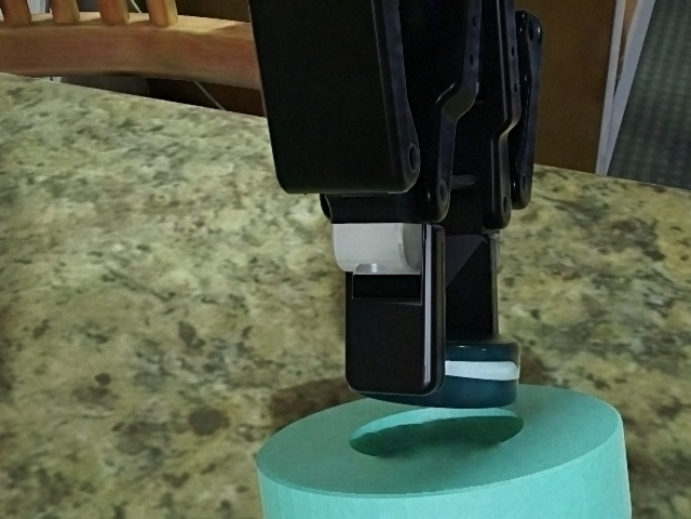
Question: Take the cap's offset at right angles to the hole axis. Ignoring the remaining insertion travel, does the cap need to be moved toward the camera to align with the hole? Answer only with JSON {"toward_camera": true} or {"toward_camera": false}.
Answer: {"toward_camera": true}

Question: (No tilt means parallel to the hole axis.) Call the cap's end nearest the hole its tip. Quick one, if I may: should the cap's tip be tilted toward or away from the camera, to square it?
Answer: Away

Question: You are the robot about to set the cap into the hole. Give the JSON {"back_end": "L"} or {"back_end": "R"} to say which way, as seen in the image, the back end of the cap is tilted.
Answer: {"back_end": "R"}
